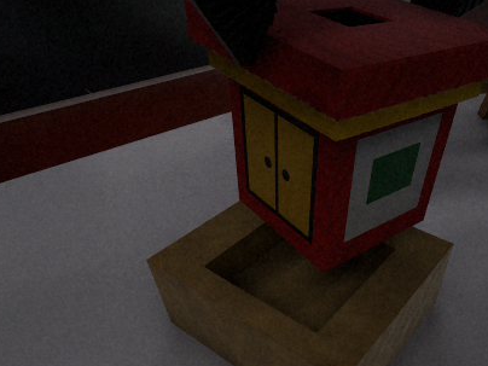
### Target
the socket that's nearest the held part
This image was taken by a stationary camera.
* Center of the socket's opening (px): (302, 257)
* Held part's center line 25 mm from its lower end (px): (337, 153)
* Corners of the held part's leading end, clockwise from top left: (238, 200), (337, 164), (424, 221), (323, 273)
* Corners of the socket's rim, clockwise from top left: (203, 266), (292, 202), (396, 248), (316, 333)
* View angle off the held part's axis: 56°
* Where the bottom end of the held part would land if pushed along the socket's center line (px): (330, 236)
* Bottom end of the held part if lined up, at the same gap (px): (301, 231)
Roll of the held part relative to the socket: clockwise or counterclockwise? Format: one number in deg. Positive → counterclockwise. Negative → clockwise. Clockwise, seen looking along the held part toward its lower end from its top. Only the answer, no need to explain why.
-14
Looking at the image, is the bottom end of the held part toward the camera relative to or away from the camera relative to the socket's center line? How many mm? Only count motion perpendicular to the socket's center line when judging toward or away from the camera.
Away, 13.7 mm
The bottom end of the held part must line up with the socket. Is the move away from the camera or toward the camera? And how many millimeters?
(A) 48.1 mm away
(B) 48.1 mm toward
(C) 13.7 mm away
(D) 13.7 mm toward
D
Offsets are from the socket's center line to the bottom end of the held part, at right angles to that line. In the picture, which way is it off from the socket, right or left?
right
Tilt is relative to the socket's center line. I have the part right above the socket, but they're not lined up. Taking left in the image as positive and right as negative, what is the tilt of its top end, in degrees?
-3°
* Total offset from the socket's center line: 18.0 mm
